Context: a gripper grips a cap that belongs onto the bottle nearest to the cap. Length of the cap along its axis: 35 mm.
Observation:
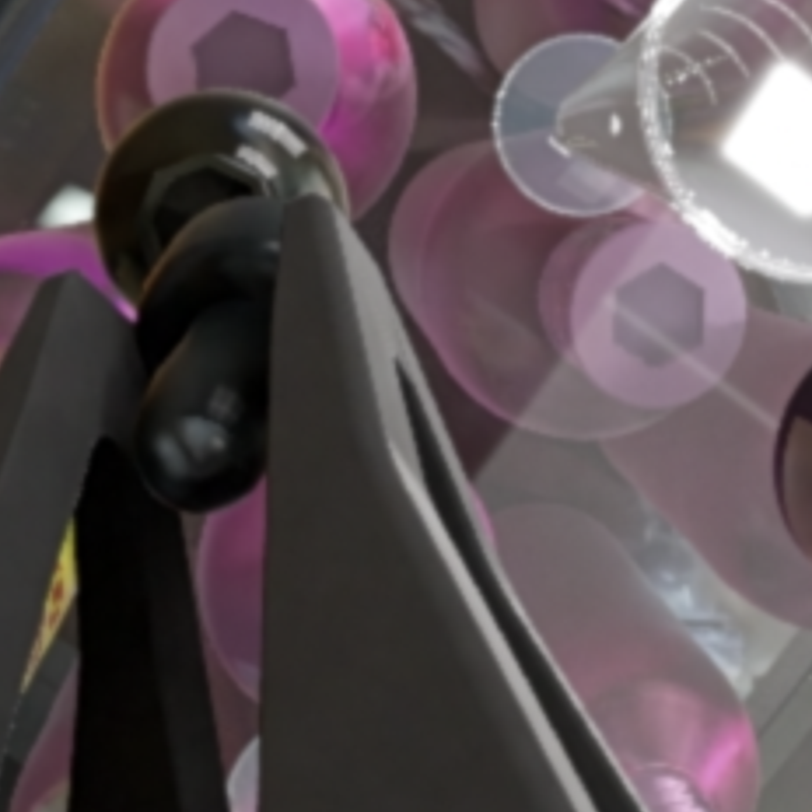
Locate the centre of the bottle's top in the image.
(204, 225)
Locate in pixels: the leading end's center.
(268, 294)
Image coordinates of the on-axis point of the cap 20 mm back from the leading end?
(227, 387)
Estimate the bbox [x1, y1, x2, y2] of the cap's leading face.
[162, 192, 376, 390]
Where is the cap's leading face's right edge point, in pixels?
(376, 301)
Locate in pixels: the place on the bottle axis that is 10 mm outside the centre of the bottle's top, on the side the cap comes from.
(197, 229)
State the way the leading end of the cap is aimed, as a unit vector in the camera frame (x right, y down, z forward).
[0.17, -0.44, 0.88]
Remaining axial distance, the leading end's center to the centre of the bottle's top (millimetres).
Unclear when looking along the axis: probably 13 to 29 mm. A look from the side would settle it.
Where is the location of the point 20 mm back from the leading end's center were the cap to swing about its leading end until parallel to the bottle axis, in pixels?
(261, 317)
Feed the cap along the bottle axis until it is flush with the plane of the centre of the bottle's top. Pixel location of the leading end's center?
(274, 276)
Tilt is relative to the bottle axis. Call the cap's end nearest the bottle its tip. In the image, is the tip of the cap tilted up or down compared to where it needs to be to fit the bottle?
up
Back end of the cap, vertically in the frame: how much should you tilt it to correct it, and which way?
19°, up
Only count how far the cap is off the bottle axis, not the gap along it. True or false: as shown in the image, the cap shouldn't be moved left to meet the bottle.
False
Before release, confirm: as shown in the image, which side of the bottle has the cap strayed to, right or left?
Right
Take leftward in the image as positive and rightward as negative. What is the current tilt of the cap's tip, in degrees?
-9°
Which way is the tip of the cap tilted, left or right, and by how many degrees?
Right, 9 degrees
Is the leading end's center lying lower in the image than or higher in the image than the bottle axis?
Lower
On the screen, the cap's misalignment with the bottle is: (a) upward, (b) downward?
(b) downward
